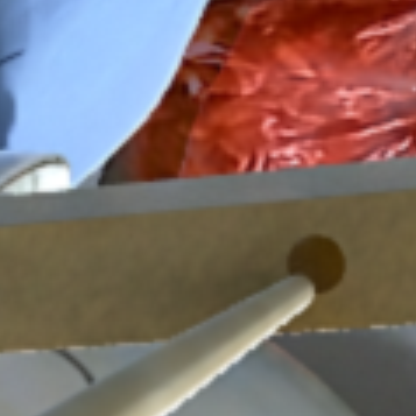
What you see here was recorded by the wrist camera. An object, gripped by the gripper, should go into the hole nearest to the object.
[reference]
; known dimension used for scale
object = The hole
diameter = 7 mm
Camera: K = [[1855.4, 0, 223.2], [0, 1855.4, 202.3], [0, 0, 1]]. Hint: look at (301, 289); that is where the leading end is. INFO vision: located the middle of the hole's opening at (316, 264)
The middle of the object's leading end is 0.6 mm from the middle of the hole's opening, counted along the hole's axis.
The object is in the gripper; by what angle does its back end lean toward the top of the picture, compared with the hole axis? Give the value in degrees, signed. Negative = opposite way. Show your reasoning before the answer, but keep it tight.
Leading end at (301, 289)
50 mm back along its center line: (159, 380)
If it were straight, that would be at (186, 369)
The difference has a component of 13.0 px toward the bottom of the picture
At about 10.54 px/mm, that's 13.0 / 10.54 = 1.2 mm
Its back end leans asin(1.2 / 50) = 1° that way, so its leading end points toward the top of the picture
Answer: -1
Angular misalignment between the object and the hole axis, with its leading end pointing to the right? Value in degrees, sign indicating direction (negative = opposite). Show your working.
Leading end at (301, 289)
50 mm back along its center line: (159, 380)
If it were straight, that would be at (186, 369)
The difference has a component of 27.0 px to the left
At about 10.29 px/mm, that's 27.0 / 10.29 = 2.6 mm
Its back end leans asin(2.6 / 50) = 3° that way, so its leading end points to the right
Answer: 3
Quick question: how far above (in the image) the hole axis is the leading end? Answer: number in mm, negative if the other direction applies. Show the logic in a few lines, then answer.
Leading end at (301, 289), hole at (316, 264)
Gap along the axis ≈ 0.6 mm
Pushed straight in, it lands at (302, 288)
Its miss has a component of 24.5 px toward the bottom of the picture
Scale that way ≈ 8.31 px/mm
Offset = 24.5 / 8.31 = 2.9 mm
Answer: -2.9
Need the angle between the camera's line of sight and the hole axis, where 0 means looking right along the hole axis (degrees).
14°
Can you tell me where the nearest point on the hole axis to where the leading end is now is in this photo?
(315, 264)
